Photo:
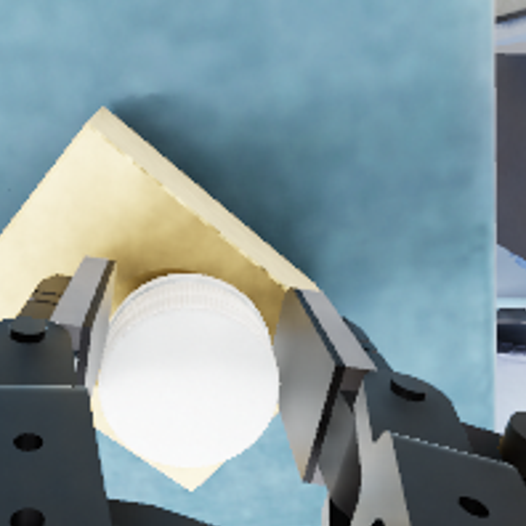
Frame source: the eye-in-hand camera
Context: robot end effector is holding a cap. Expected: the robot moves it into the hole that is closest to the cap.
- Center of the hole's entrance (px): [171, 350]
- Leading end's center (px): [186, 352]
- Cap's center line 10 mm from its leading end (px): [187, 372]
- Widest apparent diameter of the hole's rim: 175 px
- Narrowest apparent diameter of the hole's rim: 154 px
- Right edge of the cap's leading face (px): [269, 347]
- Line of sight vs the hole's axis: 29 deg
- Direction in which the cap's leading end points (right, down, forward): [0.02, -0.29, 0.96]
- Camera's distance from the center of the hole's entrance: 13.5 cm
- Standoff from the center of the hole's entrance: 3 mm
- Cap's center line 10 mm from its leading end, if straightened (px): [188, 375]
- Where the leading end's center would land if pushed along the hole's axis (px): [185, 345]
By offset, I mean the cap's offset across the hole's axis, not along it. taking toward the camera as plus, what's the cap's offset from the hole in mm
+1 mm
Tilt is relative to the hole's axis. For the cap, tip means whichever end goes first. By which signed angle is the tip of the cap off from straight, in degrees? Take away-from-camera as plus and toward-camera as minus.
+5°
